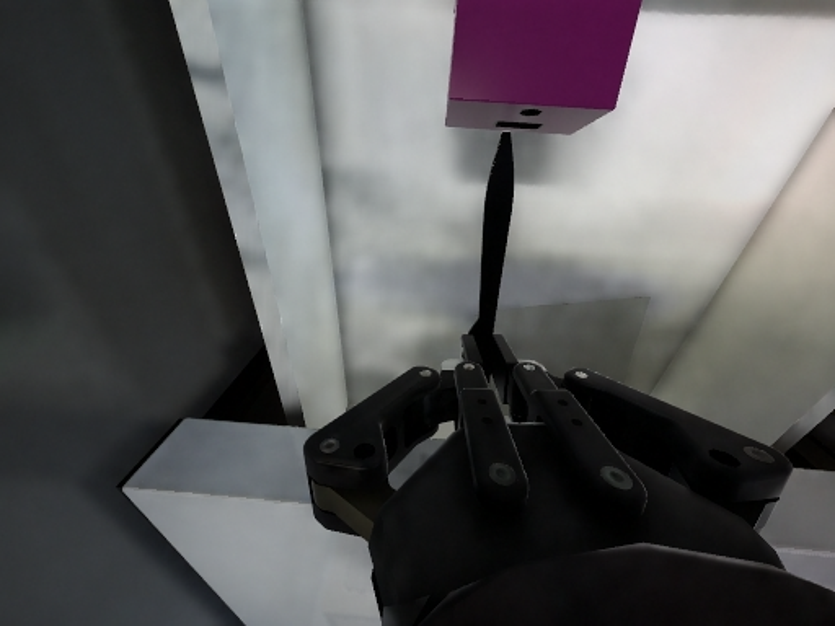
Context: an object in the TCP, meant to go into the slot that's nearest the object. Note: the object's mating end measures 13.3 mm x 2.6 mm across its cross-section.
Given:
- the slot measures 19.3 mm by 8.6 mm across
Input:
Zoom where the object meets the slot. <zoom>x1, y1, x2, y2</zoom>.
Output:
<zoom>430, 100, 600, 270</zoom>
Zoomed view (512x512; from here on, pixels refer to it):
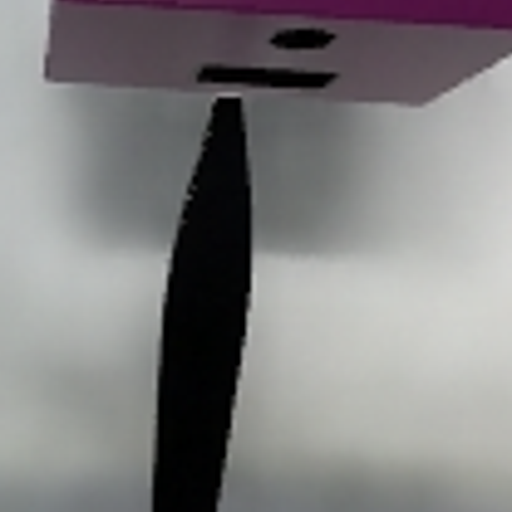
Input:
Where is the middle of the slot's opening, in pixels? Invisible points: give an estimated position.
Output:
x=264, y=77
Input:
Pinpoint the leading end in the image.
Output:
x=228, y=98
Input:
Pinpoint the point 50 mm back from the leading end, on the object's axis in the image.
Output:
x=194, y=441
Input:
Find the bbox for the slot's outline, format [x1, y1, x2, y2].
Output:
[195, 65, 337, 88]
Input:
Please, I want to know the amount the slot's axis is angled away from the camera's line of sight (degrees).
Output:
75 degrees
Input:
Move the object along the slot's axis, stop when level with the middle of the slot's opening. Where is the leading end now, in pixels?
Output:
x=232, y=74
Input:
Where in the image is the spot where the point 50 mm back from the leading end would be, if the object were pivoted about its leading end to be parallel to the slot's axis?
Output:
x=177, y=441
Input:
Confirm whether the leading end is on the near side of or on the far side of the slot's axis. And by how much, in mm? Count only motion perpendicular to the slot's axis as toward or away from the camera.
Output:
Unclear from this view: somewhere between 10.0 mm to the near side and 1.0 mm to the far side. I'd look again from closer, or from another side.
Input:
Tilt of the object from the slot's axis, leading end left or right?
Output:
Left
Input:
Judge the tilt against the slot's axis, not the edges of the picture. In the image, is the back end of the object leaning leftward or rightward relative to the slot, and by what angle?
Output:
Rightward, 3°
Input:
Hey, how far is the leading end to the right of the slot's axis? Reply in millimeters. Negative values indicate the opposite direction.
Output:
-4.7
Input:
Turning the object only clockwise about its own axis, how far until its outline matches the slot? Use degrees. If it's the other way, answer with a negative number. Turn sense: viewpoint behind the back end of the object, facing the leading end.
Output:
-2
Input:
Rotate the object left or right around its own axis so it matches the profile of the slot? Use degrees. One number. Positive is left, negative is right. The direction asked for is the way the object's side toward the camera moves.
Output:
2
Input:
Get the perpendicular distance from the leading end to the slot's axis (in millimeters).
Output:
5.0 mm
